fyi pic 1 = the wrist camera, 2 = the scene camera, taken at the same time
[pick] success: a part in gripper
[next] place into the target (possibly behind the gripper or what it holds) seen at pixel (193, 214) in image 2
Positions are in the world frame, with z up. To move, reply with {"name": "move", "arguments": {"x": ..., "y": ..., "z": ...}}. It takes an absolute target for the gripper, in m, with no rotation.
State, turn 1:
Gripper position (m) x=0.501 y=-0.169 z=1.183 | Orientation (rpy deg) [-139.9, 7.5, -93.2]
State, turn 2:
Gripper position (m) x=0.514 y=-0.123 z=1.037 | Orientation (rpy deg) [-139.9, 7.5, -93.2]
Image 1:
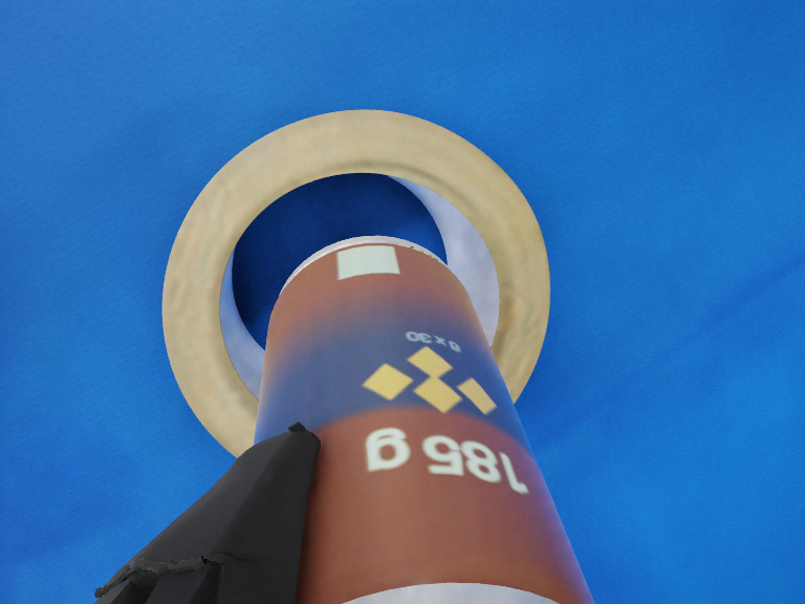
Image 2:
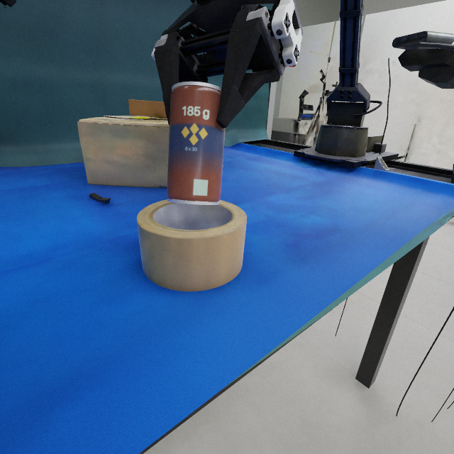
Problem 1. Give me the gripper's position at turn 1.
x=0.501 y=-0.169 z=1.183
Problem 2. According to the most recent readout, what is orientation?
[-139.9, 7.5, -93.2]
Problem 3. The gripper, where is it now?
x=0.514 y=-0.123 z=1.037
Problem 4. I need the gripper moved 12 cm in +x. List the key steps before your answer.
Now at x=0.514 y=-0.123 z=1.037
Move by x=0.120 y=0.000 z=0.000
x: 0.514 + 0.120 = 0.634
y: -0.123 + 0.000 = -0.123
z: 1.037 + 0.000 = 1.037
Answer: {"name": "move", "arguments": {"x": 0.634, "y": -0.123, "z": 1.037}}
